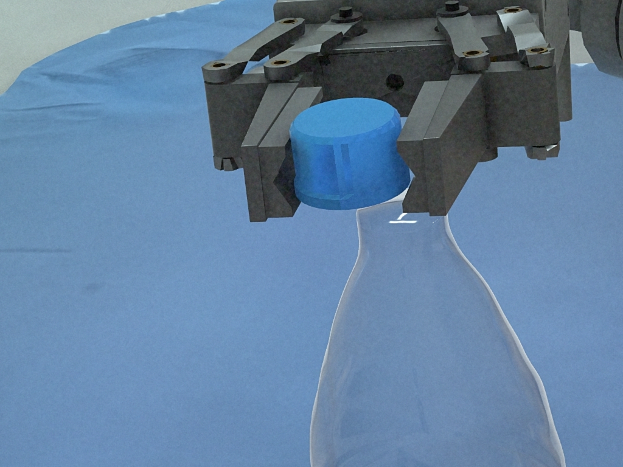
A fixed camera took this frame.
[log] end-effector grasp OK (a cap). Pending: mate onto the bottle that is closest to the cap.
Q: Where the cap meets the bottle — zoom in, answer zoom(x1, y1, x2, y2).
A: zoom(230, 50, 510, 330)
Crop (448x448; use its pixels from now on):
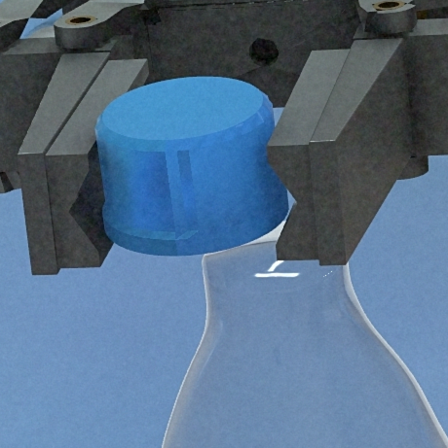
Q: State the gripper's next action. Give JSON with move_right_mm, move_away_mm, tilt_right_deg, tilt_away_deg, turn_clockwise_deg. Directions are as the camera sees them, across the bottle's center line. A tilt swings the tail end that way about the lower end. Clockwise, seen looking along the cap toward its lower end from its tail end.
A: {"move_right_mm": 12.6, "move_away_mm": 2.6, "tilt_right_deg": -1, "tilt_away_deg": -3, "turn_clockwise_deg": 0}
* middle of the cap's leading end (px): (196, 216)
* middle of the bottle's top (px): (274, 255)
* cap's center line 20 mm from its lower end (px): (183, 111)
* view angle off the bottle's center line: 62.3°
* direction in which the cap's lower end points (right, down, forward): [0.13, 0.90, 0.42]
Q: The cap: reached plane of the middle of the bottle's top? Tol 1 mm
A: no
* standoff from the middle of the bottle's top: 11.1 mm
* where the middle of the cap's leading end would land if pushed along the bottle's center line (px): (204, 271)
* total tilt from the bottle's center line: 3.2°
